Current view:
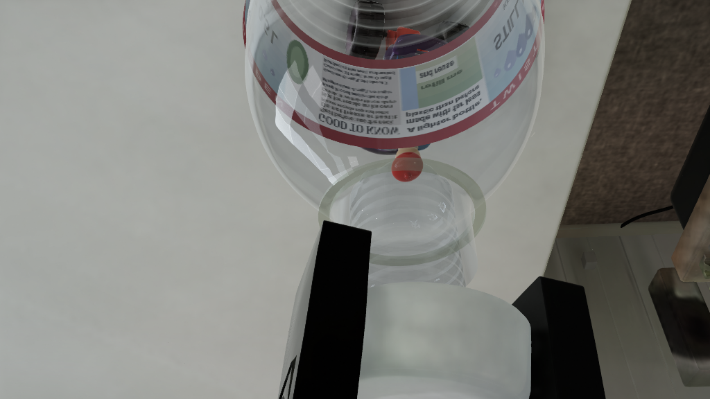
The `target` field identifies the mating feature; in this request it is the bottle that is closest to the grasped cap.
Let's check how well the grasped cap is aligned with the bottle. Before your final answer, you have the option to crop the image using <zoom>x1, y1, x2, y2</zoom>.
<zoom>280, 79, 600, 399</zoom>
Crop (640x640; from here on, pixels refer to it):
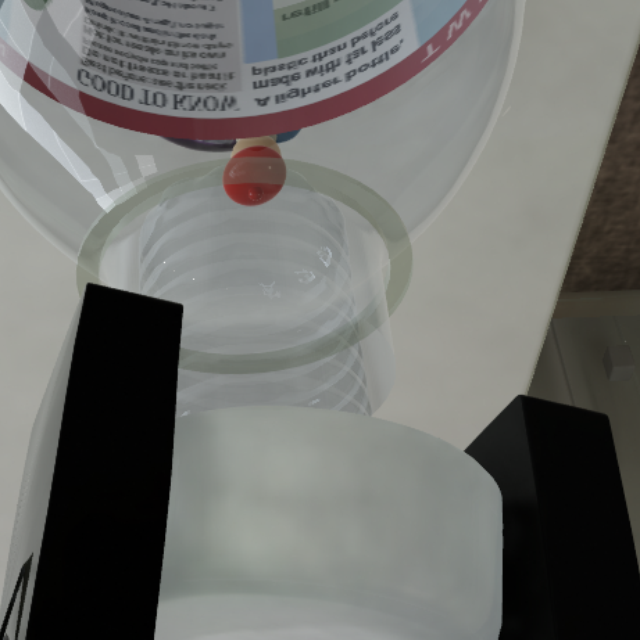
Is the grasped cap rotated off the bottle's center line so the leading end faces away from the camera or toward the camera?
toward
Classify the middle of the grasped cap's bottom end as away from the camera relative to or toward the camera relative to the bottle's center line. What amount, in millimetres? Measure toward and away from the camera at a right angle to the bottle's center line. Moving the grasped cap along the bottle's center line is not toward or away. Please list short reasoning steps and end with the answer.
Leading end at (303, 487), bottle at (250, 381)
Gap along the axis ≈ 8.0 mm
Pushed straight on, it lands at (294, 396)
Its miss has a component of 17.5 px away from the camera
Scale that way ≈ 7.09 px/mm
Offset = 17.5 / 7.09 = 2.5 mm
Final answer: 2.5 mm away
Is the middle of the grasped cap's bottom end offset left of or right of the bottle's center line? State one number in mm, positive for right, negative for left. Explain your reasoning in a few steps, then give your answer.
Leading end at (303, 487), bottle at (250, 381)
Gap along the axis ≈ 8.0 mm
Pushed straight on, it lands at (294, 396)
Its miss has a component of 42.9 px right
Scale that way ≈ 12.86 px/mm
Offset = 42.9 / 12.86 = 3.3 mm
Final answer: 3.3
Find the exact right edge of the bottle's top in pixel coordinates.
(398, 371)
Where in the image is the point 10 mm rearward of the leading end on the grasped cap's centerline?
(294, 621)
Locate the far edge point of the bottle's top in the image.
(258, 456)
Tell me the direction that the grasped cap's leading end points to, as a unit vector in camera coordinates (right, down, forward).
[0.13, -0.83, 0.54]
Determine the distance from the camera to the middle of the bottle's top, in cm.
9.5 cm
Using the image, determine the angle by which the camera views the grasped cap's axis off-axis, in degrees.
68
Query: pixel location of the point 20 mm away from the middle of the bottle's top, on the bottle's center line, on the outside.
(267, 631)
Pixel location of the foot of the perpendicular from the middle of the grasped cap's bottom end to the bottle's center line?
(256, 473)
